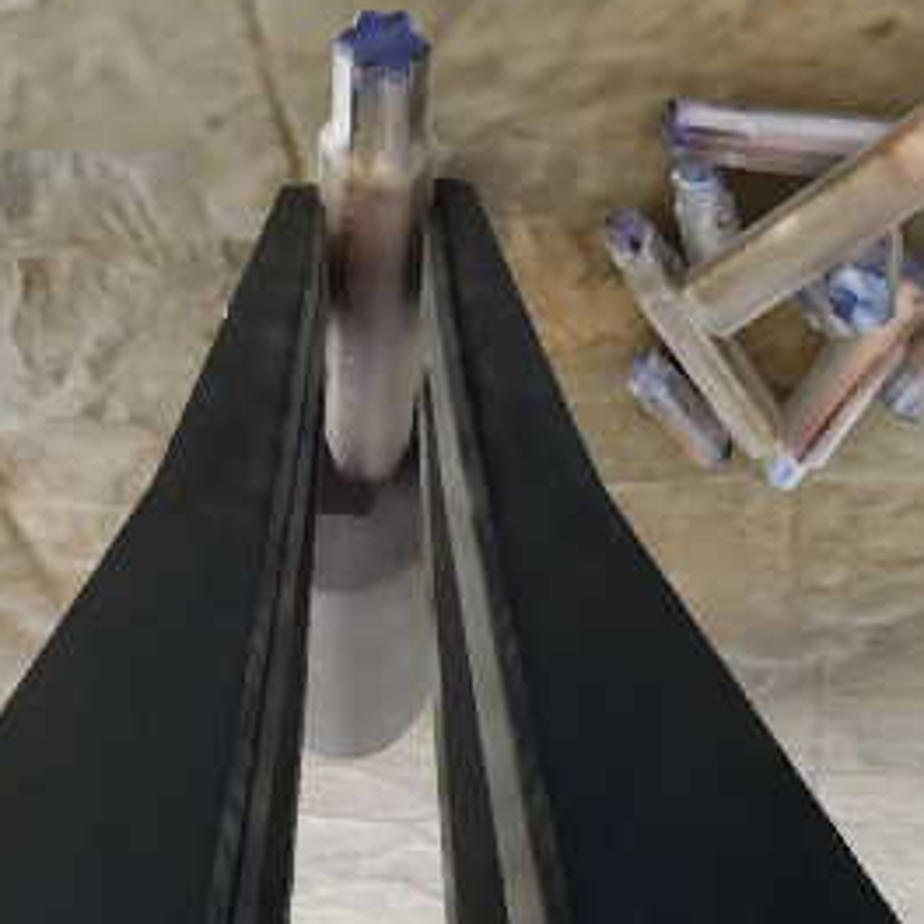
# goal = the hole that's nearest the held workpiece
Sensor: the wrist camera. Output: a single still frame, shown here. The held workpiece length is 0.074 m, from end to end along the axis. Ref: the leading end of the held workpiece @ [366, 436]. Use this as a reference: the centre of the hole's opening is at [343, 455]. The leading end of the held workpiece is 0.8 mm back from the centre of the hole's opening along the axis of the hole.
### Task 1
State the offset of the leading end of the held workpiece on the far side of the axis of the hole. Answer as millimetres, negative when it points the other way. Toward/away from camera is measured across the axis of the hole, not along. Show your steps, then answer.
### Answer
Leading end at [366, 436], hole at [343, 455]
Gap along the axis ≈ 0.8 mm
Pushed straight in, it lands at [366, 440]
Its miss has a component of 14.6 px further from the camera
Scale that way ≈ 9.11 px/mm
Offset = 14.6 / 9.11 = 1.6 mm
=> 1.6
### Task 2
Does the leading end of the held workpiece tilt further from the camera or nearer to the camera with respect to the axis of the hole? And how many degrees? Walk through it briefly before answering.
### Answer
Leading end at [366, 436]
50 mm back along its center line: [375, 208]
If it were straight, that would be at [365, 159]
The difference has a component of 47.2 px nearer to the camera
At about 8.77 px/mm, that's 47.2 / 8.77 = 5.4 mm
Its back end leans asin(5.4 / 50) = 6° that way, so its leading end points further from the camera
=> Further, 6 degrees
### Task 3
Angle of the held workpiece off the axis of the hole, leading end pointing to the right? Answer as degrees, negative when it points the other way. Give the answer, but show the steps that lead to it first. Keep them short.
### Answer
Leading end at [366, 436]
50 mm back along its center line: [375, 208]
If it were straight, that would be at [365, 159]
The difference has a component of 8.4 px to the right
At about 9.93 px/mm, that's 8.4 / 9.93 = 0.8 mm
Its back end leans asin(0.8 / 50) = 1° that way, so its leading end points to the left
=> -1
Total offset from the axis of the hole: 3.4 mm
